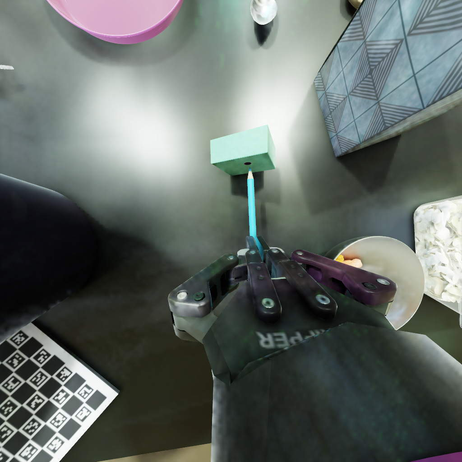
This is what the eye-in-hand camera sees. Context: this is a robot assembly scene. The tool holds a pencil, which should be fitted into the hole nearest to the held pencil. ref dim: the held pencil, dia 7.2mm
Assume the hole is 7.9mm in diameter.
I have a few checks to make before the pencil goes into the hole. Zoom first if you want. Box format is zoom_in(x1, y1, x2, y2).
zoom_in(190, 120, 290, 220)
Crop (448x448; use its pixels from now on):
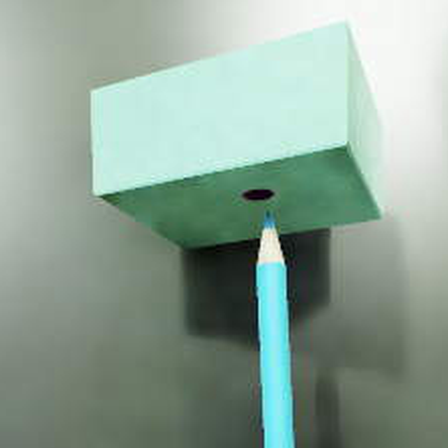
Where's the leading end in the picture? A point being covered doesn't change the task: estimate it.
[268, 210]
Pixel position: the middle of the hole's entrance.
[258, 194]
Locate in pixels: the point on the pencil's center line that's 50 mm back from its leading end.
[277, 405]
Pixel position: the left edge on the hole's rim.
[242, 195]
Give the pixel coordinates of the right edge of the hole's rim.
[273, 193]
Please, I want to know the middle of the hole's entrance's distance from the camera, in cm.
19.0 cm
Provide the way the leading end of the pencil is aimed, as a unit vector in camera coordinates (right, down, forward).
[-0.04, -1.00, 0.02]
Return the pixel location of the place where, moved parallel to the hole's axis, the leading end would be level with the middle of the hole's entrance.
[268, 194]
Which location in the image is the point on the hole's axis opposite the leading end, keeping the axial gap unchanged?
[258, 211]
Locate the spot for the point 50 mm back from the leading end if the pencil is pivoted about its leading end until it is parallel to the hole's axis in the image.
[270, 407]
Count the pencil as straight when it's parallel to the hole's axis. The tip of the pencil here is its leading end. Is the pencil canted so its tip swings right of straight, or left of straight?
Left
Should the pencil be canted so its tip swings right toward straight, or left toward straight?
Right
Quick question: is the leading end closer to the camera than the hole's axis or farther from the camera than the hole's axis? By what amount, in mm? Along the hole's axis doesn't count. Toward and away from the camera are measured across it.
Closer, 0.1 mm
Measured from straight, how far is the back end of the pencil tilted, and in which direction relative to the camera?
5°, toward the camera
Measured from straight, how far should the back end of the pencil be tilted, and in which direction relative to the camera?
5°, away from the camera
